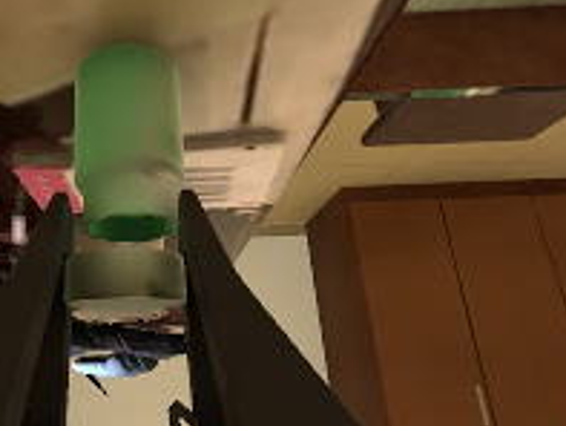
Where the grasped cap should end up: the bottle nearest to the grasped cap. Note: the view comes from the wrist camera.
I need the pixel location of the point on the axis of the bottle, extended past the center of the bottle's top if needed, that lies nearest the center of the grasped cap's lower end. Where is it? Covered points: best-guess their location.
(131, 261)

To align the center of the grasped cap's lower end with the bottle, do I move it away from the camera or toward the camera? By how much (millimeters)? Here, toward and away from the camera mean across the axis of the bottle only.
Can't tell exactly from this view: probably between 3.0 mm toward and 7.0 mm away. A closer look or another angle would help.

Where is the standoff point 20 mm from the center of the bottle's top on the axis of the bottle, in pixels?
(132, 306)

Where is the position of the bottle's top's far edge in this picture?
(130, 244)

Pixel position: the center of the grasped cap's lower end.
(125, 260)

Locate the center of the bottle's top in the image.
(130, 229)

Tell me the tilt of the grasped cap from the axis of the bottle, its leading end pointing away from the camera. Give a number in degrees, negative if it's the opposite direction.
-3

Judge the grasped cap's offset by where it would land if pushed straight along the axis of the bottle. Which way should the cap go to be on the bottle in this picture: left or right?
right

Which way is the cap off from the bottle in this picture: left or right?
left
